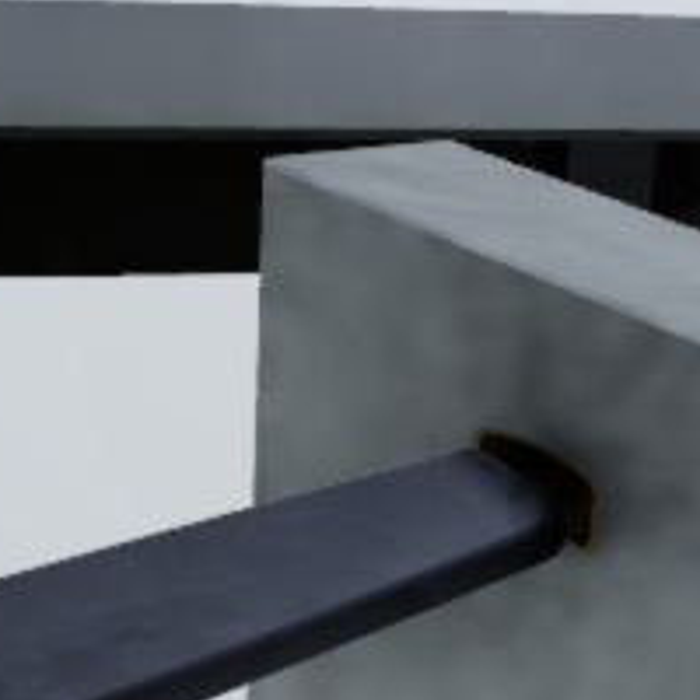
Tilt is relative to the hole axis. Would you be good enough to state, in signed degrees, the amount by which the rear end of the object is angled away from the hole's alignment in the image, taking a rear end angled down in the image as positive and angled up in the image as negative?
+4°
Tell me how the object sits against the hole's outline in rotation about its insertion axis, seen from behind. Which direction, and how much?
Clockwise, 13 degrees
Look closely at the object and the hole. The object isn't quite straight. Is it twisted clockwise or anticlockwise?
clockwise
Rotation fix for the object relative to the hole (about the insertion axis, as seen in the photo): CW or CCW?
CCW
